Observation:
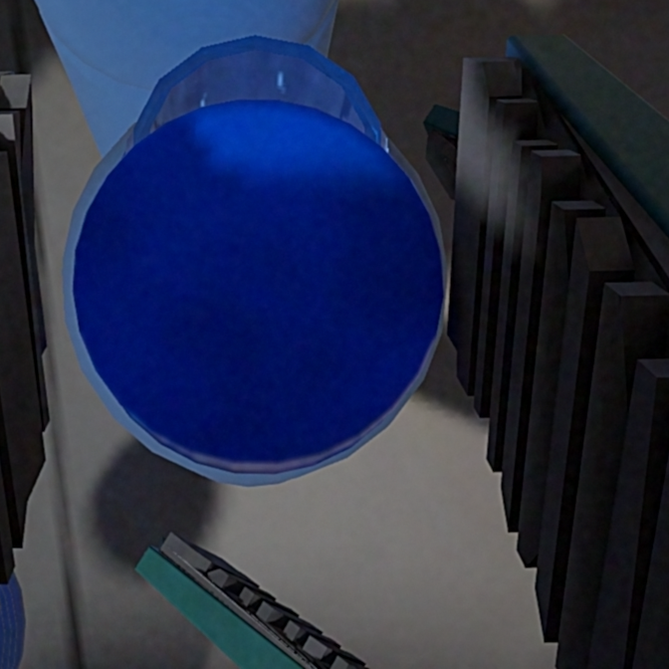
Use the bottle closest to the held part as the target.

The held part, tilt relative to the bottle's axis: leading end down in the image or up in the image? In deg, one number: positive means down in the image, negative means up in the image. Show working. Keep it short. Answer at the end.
Leading end at x=256, y=299
10 mm back along its center line: x=256, y=276
If it were straight, that would be at x=257, y=277
The difference has a component of 0.2 px up in the image
At about 12.68 px/mm, that's 0.2 / 12.68 = 0.0 mm
Its top leans asin(0.0 / 10) = 0° that way
=> 0
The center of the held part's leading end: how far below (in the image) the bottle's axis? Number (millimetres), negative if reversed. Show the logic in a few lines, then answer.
Leading end at x=256, y=299, bottle at x=257, y=151
Gap along the axis ≈ 4.9 mm
Pushed straight on, it lands at x=255, y=309
Its miss has a component of 158.0 px down in the image
Scale that way ≈ 10.4 px/mm
Offset = 158.0 / 10.4 = 15.2 mm
=> 15.2
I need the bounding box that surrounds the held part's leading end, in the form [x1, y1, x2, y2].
[89, 141, 423, 474]
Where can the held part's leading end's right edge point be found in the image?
x=425, y=298
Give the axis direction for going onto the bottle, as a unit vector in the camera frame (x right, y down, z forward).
[0.03, 0.30, 0.95]
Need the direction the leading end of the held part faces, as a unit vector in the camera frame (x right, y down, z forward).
[0.04, 0.31, 0.95]
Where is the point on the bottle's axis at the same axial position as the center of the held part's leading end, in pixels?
x=258, y=134
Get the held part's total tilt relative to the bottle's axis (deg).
0
